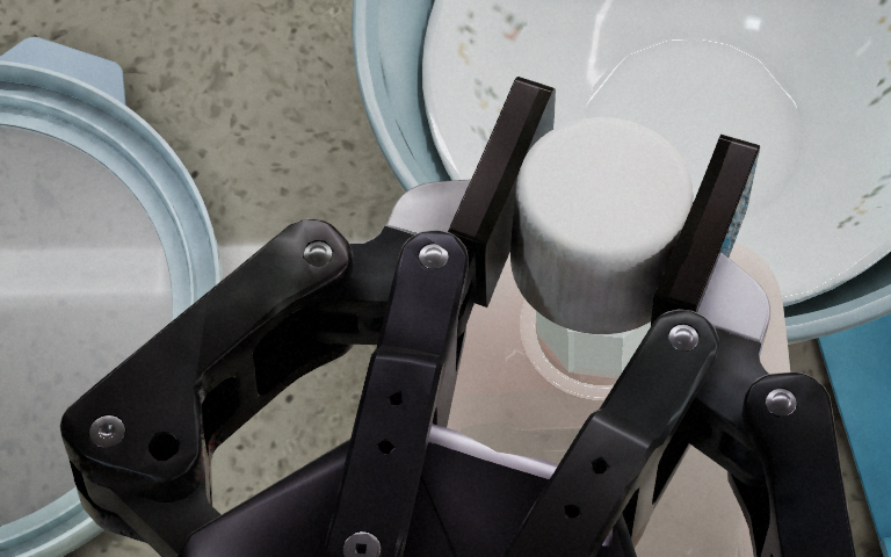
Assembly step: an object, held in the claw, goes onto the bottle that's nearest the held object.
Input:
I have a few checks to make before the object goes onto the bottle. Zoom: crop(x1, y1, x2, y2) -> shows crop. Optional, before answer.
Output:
crop(430, 150, 780, 500)
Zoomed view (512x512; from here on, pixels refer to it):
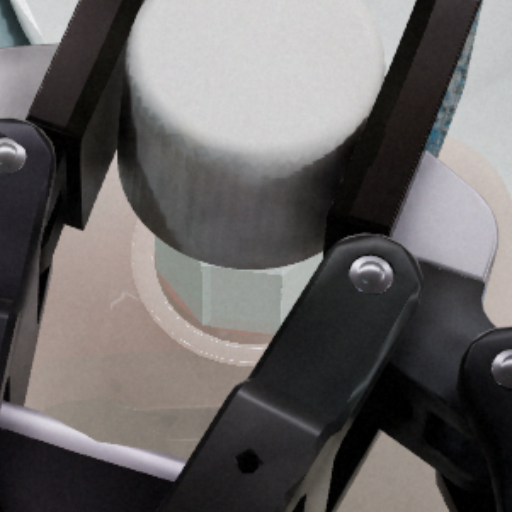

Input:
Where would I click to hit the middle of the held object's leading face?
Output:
[245, 163]

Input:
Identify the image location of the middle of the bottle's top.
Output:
[255, 181]

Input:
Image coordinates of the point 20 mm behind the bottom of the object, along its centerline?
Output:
[255, 71]

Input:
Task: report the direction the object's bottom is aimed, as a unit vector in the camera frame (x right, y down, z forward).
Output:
[0.00, 0.54, 0.84]

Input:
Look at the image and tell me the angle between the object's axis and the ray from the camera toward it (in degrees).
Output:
33°

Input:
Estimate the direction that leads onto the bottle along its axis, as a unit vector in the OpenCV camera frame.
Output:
[0.06, 0.41, 0.91]

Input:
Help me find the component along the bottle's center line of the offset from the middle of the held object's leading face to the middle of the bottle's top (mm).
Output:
15.5 mm

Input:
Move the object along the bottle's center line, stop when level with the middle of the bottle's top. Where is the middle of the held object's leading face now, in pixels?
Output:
[244, 213]

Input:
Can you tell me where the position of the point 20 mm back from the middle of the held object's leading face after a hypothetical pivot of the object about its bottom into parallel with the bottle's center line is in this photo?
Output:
[246, 92]

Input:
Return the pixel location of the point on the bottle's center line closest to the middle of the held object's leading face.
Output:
[256, 130]

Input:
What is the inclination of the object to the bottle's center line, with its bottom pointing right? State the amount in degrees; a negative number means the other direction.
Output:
-3

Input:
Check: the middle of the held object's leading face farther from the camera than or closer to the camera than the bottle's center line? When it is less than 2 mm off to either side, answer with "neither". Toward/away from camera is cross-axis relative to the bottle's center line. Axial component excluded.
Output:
closer

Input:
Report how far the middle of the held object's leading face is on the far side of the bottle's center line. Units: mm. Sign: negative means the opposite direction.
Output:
-4.6

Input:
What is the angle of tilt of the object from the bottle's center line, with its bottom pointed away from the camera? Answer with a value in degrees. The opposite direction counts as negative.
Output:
-9

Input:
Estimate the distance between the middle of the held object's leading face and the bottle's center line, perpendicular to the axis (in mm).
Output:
4.8 mm
